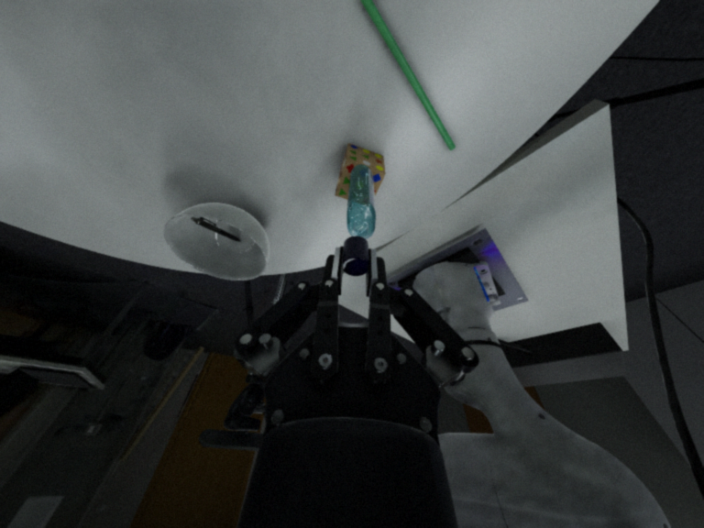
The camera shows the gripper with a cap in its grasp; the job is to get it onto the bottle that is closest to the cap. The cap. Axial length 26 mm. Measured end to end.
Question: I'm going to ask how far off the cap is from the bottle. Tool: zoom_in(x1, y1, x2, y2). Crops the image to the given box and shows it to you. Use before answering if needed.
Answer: zoom_in(300, 180, 400, 280)
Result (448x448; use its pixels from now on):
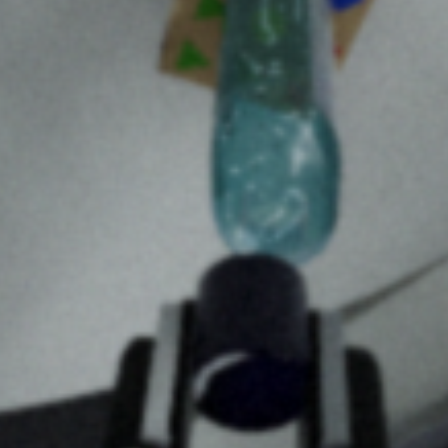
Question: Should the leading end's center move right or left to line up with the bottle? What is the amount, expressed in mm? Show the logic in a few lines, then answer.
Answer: Leading end at (252, 294), bottle at (273, 201)
Gap along the axis ≈ 39.3 mm
Pushed straight on, it lands at (255, 173)
Its miss has a component of 18.3 px left
Scale that way ≈ 4.37 px/mm
Offset = 18.3 / 4.37 = 4.2 mm
Answer: 4.2 mm right
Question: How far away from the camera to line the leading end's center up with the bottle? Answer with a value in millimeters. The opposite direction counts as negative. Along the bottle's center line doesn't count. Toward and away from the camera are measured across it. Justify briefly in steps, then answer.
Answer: Leading end at (252, 294), bottle at (273, 201)
Gap along the axis ≈ 39.3 mm
Pushed straight on, it lands at (255, 173)
Its miss has a component of 27.4 px closer to the camera
Scale that way ≈ 3.52 px/mm
Offset = 27.4 / 3.52 = 7.8 mm
Answer: 7.8
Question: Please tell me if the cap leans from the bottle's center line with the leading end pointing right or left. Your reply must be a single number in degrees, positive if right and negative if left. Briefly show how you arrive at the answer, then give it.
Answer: Leading end at (252, 294)
20 mm back along its center line: (252, 368)
If it were straight, that would be at (250, 370)
The difference has a component of 2.0 px right
At about 5.41 px/mm, that's 2.0 / 5.41 = 0.4 mm
Its back end leans asin(0.4 / 20) = 1° that way, so its leading end points left
Answer: -1
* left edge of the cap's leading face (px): (195, 294)
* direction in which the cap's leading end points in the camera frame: [0.01, -0.74, 0.68]
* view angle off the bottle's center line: 38 deg
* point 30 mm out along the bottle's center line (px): (272, 291)
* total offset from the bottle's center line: 8.8 mm
